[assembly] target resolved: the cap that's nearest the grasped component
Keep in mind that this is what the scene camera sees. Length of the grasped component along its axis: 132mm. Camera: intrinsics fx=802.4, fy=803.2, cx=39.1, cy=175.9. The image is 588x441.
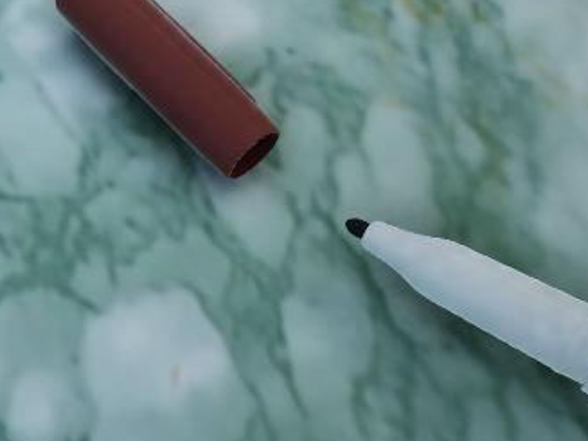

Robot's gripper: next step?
Tilt the grasped component's back end 17° down in the image and 9° away from the camera, pivoting on its leading end. Shift the grasped component 2.4 mm down in the image and 1.7 mm away from the camera. Then guide it straight in.
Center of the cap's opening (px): (254, 155)
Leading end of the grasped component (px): (346, 221)
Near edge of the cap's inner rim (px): (248, 150)
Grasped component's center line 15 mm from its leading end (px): (452, 275)
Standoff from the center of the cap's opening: 16.2 mm
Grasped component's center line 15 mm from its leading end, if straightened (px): (430, 303)
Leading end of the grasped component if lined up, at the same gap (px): (334, 234)
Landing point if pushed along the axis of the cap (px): (264, 142)
